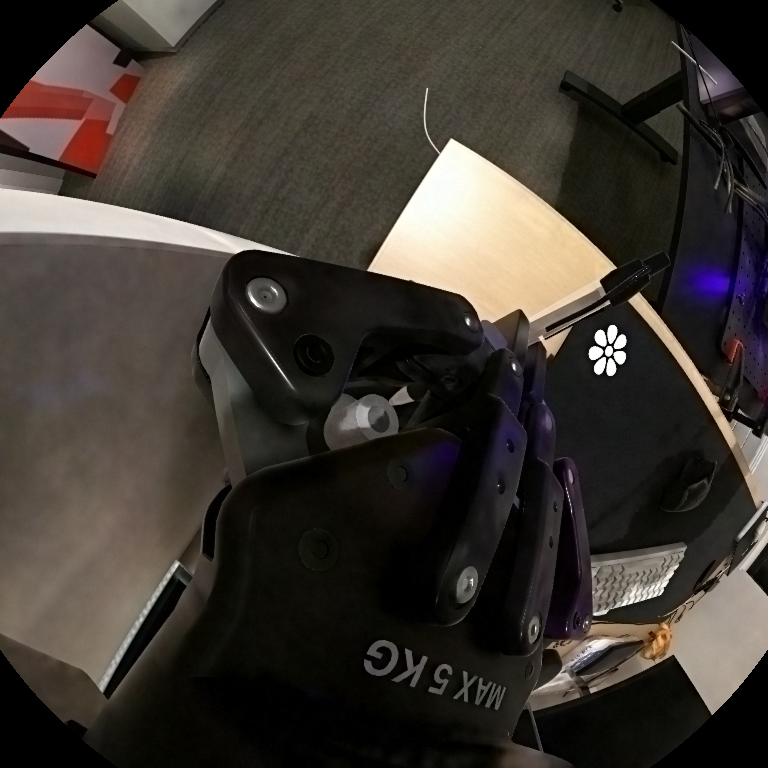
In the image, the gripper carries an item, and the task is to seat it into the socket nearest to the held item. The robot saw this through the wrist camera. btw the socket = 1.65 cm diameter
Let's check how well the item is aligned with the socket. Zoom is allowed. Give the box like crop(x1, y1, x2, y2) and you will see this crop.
crop(320, 370, 440, 490)
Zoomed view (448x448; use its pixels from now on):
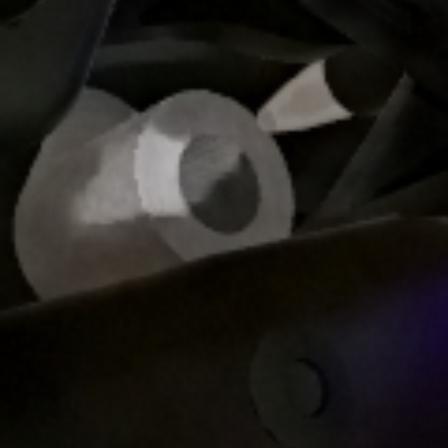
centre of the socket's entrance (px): (219, 183)
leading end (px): (266, 120)
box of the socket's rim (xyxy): [177, 133, 260, 234]
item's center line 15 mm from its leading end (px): (340, 84)
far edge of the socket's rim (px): (253, 167)
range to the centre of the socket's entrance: 19.1 cm
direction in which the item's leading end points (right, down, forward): [-0.64, 0.36, 0.68]
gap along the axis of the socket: 22.9 mm
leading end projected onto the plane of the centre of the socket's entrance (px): (171, 166)
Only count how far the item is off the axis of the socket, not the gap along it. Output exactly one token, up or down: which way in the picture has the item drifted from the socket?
up
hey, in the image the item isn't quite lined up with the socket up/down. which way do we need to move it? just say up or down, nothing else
down
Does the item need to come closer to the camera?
No.
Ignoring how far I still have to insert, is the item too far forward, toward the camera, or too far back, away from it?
It's too far forward.
